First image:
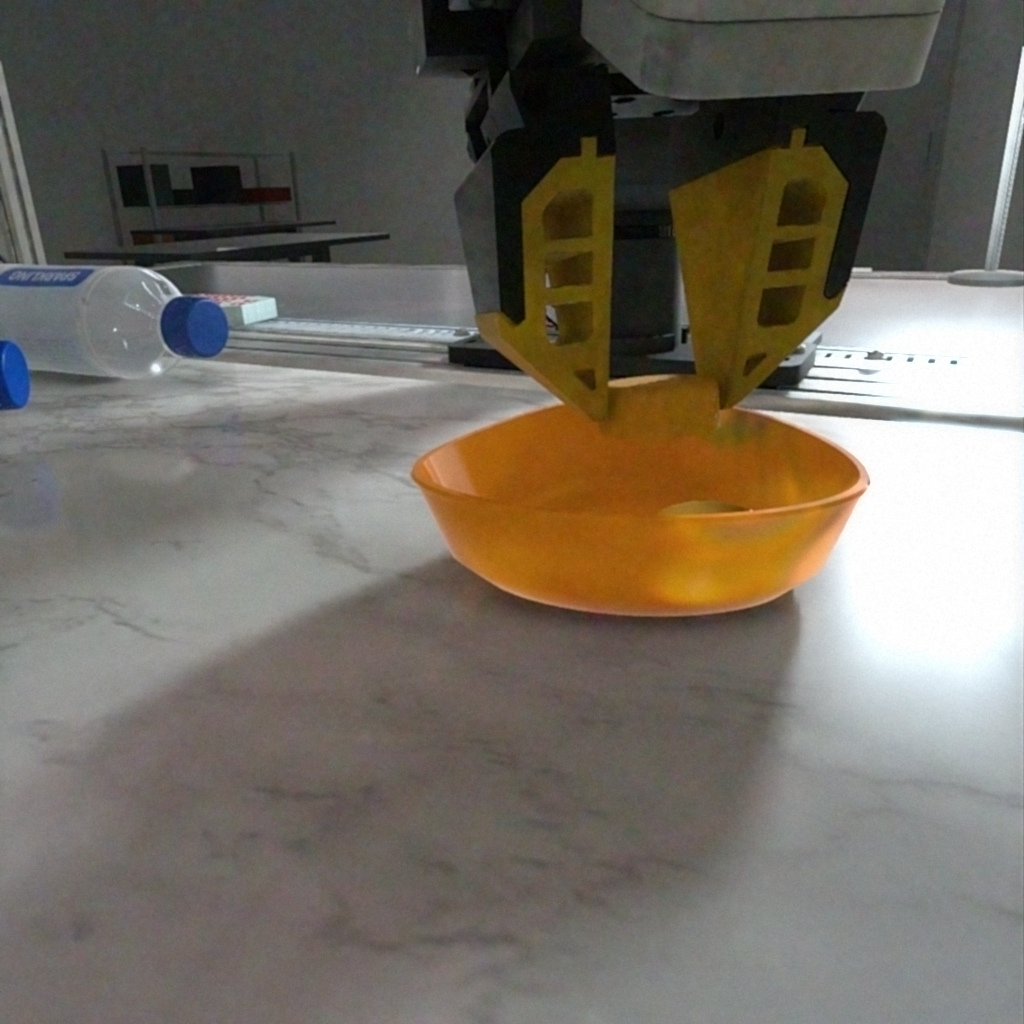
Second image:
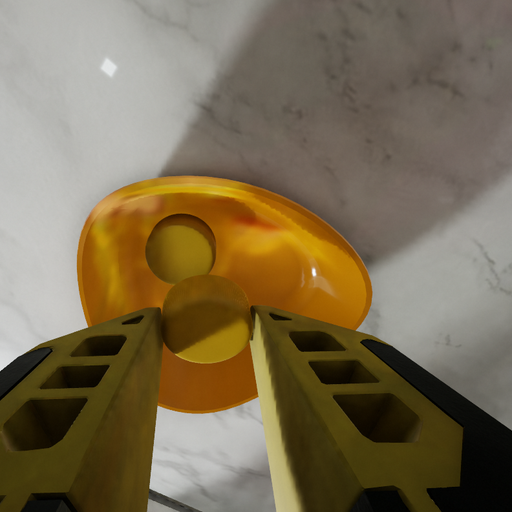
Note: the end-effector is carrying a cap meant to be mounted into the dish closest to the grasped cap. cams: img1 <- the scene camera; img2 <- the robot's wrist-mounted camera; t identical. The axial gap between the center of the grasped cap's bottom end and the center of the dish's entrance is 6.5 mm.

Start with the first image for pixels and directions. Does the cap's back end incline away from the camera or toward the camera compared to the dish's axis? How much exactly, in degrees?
away, 7 degrees
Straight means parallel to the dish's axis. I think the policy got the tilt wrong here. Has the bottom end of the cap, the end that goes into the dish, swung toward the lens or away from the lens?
toward
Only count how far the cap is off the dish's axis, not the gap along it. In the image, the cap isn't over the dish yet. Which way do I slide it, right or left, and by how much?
Left, 6.1 mm
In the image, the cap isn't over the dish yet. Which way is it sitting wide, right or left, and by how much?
Right, 6.1 mm
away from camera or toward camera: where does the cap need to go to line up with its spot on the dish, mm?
away from camera, 4.2 mm
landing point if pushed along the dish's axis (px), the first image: (657, 454)
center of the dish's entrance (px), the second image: (217, 312)
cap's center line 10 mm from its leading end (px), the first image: (656, 389)
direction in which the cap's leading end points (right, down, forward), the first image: [0.08, 0.97, 0.24]
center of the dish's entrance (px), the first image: (633, 448)
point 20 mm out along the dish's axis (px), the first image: (635, 372)
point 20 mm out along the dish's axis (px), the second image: (219, 349)
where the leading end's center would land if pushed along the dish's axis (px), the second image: (206, 299)
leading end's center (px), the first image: (658, 429)
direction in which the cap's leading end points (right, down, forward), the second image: [-0.02, -0.51, 0.86]
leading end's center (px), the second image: (206, 309)
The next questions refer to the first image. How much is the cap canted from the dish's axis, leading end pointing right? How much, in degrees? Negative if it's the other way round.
4
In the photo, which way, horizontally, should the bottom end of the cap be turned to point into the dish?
Left
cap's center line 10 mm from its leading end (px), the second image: (206, 330)
